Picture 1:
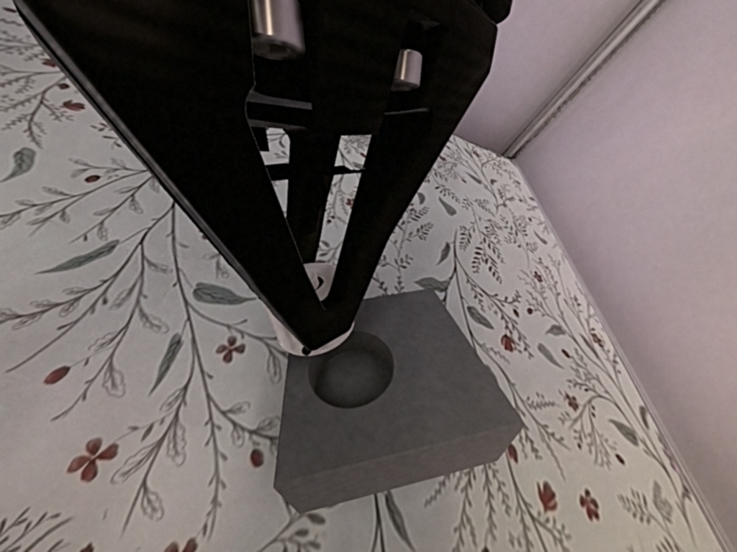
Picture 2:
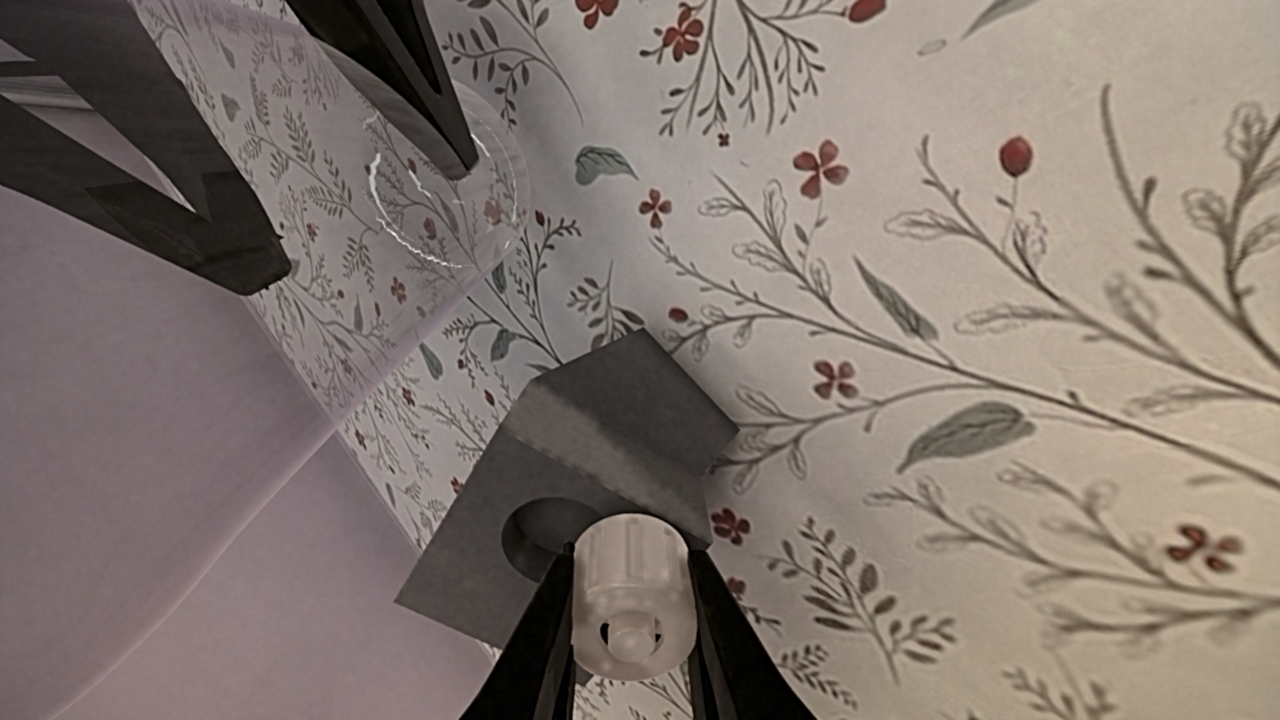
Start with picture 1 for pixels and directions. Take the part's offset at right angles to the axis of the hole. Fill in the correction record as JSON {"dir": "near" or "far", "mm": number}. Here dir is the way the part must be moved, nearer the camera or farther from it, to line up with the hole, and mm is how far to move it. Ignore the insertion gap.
{"dir": "near", "mm": 16.2}
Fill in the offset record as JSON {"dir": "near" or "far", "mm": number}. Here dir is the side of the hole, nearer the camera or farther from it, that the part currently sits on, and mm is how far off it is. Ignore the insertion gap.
{"dir": "far", "mm": 16.2}
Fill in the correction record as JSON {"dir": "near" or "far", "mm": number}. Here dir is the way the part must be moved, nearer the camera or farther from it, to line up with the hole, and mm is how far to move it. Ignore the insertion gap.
{"dir": "near", "mm": 16.2}
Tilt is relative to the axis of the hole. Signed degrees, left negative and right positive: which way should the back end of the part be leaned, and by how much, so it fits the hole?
+2.5°
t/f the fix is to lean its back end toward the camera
true
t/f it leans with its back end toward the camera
false
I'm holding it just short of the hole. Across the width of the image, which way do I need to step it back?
To the right.
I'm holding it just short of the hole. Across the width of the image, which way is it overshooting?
To the left.
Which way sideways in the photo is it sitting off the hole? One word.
left
